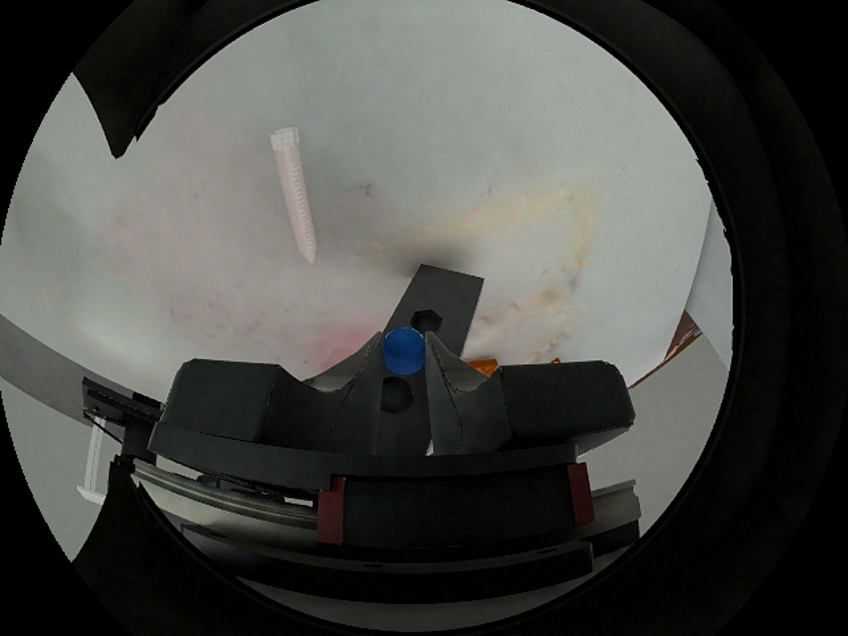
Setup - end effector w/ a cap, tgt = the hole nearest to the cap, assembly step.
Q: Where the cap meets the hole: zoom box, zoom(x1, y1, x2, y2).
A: zoom(340, 280, 480, 420)
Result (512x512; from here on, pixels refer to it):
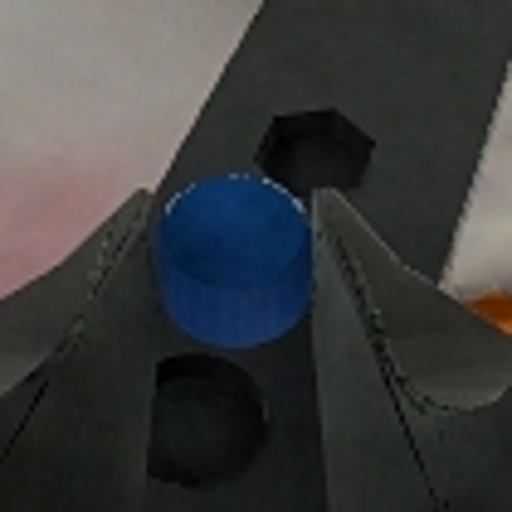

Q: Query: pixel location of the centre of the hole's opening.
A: (192, 417)

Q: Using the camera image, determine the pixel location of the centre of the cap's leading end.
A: (236, 282)

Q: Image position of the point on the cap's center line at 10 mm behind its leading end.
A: (233, 241)

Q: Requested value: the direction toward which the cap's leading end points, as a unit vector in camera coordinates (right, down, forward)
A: [-0.01, 0.66, 0.75]

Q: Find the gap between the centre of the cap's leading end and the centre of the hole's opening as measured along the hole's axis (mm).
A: 27.2 mm

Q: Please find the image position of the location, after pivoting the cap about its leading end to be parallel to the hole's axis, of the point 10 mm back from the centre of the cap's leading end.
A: (233, 241)

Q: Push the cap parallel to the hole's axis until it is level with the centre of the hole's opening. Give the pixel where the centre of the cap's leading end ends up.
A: (244, 373)

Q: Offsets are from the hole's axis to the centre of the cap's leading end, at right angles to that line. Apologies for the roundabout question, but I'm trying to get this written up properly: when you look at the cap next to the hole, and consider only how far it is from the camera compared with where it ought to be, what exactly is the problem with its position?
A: It's too far from the camera

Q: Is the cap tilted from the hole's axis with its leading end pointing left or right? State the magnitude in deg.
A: 0°

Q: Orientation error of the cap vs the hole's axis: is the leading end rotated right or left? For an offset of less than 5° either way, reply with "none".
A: none

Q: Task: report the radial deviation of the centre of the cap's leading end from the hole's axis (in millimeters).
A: 11.4 mm
